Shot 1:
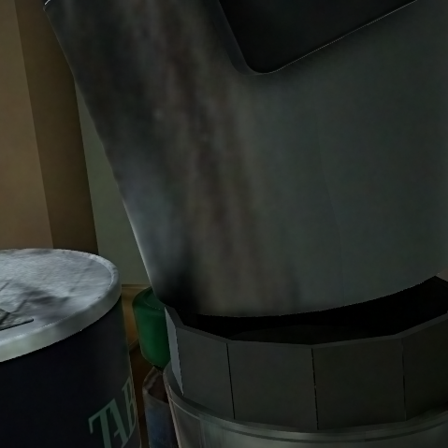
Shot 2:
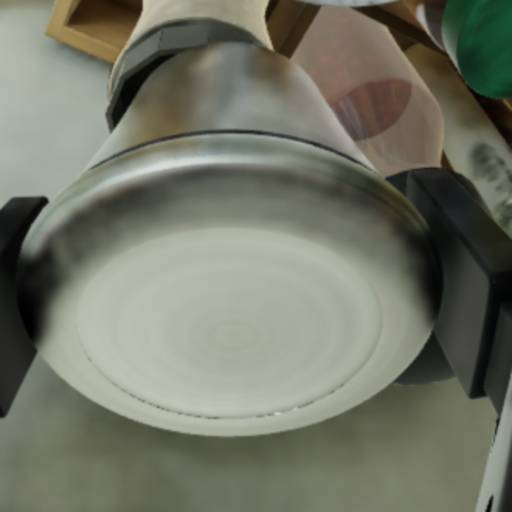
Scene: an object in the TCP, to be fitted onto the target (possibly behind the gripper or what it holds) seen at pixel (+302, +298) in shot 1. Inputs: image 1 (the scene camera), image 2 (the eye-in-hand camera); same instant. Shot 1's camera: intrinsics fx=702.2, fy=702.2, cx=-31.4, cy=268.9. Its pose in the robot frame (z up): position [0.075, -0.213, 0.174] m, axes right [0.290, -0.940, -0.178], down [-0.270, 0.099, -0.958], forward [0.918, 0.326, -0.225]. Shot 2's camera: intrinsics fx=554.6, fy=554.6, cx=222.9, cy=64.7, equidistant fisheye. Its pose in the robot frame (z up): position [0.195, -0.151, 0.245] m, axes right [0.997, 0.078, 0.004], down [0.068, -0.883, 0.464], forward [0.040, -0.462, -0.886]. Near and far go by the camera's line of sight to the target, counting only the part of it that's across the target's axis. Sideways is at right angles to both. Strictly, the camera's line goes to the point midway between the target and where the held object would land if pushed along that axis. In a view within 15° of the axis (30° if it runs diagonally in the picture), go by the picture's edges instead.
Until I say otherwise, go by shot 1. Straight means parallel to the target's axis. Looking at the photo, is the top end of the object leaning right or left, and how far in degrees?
Left, 5°
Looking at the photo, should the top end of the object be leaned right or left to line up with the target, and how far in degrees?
Right, 5°
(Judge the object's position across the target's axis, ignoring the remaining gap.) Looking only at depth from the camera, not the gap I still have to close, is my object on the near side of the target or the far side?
It's on the far side.
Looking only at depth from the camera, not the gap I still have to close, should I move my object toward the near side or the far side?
Toward the near side.
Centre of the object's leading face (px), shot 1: (292, 265)
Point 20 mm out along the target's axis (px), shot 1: (293, 177)
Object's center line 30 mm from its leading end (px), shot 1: (262, 93)
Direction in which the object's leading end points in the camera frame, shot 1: [0.26, 0.94, 0.21]
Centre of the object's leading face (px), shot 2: (229, 136)
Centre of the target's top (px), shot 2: (195, 126)
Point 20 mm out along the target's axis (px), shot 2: (191, 179)
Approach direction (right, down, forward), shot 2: [0.00, -0.46, 0.89]
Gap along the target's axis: 3.4 mm
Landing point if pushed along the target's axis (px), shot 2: (228, 127)
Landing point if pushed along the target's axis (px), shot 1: (293, 283)
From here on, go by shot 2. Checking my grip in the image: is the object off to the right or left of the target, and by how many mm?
Right, 8.1 mm
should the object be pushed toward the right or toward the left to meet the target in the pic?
toward the left
